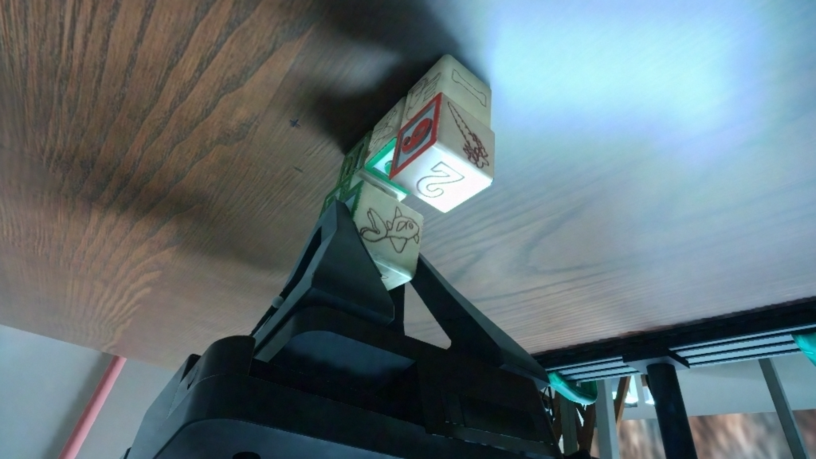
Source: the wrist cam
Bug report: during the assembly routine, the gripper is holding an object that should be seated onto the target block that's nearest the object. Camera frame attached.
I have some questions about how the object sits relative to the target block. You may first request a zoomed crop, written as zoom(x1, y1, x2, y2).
zoom(260, 10, 530, 280)
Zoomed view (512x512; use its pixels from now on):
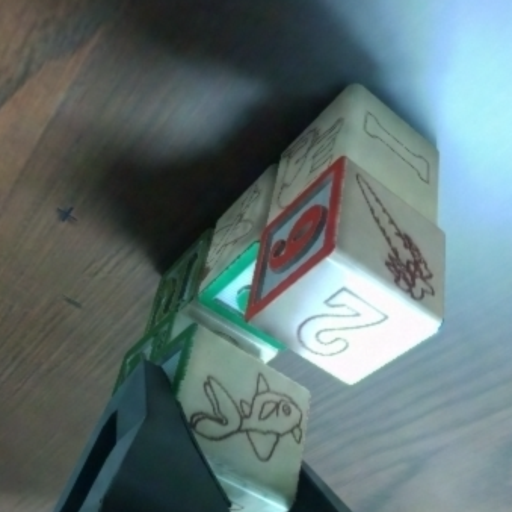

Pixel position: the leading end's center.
[217, 383]

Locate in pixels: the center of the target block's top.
[271, 300]

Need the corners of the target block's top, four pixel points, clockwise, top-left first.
[192, 300], [259, 237], [354, 301], [282, 354]

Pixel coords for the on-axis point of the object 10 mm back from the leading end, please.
[208, 420]

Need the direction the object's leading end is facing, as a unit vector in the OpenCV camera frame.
[0.14, -0.82, 0.56]

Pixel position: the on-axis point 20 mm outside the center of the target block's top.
[260, 360]

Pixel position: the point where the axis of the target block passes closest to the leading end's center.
[249, 419]

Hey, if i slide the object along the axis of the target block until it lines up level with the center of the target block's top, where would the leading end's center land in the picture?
[244, 261]

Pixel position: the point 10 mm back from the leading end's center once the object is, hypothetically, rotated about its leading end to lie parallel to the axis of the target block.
[208, 420]

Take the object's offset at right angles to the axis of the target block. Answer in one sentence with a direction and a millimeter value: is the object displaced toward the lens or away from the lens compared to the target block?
It is displaced 12 mm toward the lens.

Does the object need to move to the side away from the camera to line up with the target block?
Yes

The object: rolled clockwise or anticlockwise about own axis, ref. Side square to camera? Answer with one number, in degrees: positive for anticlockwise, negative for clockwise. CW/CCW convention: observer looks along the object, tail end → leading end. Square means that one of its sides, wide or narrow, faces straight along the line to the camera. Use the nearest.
-26.6
